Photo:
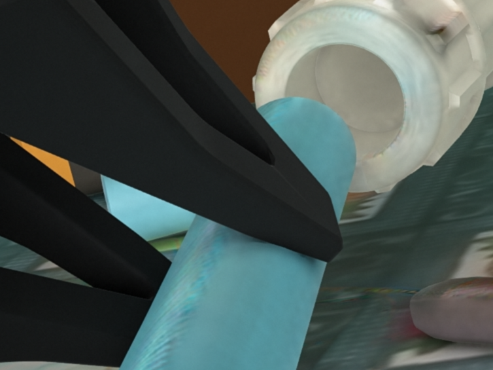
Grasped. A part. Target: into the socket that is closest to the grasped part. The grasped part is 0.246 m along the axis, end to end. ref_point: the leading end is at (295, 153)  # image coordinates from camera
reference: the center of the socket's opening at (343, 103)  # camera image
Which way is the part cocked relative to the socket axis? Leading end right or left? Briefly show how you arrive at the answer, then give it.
Leading end at (295, 153)
50 mm back along its center line: (251, 265)
If it were straight, that would be at (182, 257)
The difference has a component of 67.2 px right
At about 6.38 px/mm, that's 67.2 / 6.38 = 10.5 mm
Its back end leans asin(10.5 / 50) = 12° that way, so its leading end points left
=> left

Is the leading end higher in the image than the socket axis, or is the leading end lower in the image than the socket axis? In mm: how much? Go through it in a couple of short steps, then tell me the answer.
Leading end at (295, 153), socket at (343, 103)
Gap along the axis ≈ 16.5 mm
Pushed straight in, it lands at (326, 125)
Its miss has a component of 23.3 px down in the image
Scale that way ≈ 5.31 px/mm
Offset = 23.3 / 5.31 = 4.4 mm
=> lower, 4.4 mm
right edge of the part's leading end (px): (356, 155)
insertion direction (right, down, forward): [0.34, -0.32, 0.89]
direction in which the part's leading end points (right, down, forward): [0.13, -0.34, 0.93]
